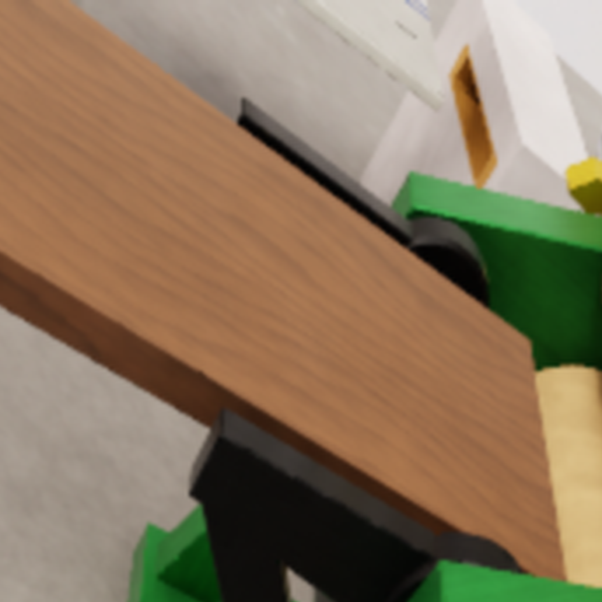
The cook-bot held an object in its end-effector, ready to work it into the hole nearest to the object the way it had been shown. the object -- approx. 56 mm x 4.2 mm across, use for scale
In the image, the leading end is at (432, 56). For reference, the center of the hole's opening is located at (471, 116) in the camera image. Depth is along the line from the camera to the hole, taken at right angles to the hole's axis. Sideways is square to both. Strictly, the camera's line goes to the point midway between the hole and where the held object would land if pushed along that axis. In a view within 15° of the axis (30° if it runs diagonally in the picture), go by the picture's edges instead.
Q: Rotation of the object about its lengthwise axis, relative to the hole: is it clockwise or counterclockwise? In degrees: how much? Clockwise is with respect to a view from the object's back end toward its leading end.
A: Clockwise, 2 degrees
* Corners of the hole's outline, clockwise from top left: (467, 54), (492, 154), (476, 181), (452, 82)
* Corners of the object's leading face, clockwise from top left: (428, 2), (445, 97), (437, 112), (420, 17)
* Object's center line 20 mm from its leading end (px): (378, 12)
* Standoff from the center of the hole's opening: 18 mm
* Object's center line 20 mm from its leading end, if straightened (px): (379, 11)
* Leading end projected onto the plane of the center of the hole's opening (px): (477, 94)
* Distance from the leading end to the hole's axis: 7 mm
